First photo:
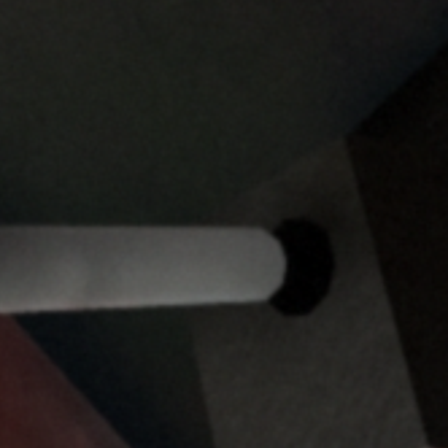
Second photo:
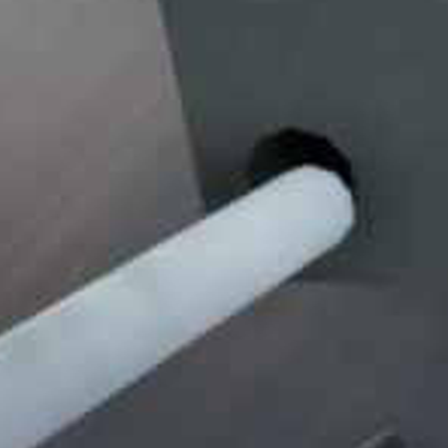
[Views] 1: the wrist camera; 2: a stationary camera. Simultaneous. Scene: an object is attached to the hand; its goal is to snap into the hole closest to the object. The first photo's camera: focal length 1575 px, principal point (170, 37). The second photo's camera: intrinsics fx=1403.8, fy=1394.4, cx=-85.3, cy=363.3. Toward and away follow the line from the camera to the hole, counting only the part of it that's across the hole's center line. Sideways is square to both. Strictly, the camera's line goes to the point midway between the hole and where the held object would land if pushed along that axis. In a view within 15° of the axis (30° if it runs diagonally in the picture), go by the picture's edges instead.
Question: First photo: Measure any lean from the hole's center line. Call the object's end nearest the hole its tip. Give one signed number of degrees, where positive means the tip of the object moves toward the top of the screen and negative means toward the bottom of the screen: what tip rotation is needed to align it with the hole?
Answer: -5

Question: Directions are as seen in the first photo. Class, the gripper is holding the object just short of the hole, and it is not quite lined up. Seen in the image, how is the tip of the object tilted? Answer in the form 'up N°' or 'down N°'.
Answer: up 5°

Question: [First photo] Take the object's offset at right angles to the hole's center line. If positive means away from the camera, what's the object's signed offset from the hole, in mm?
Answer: +2.4 mm

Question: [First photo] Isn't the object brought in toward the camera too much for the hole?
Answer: No

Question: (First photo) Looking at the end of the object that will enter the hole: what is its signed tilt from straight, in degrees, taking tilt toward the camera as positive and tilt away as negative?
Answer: -6°

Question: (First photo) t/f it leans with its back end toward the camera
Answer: true
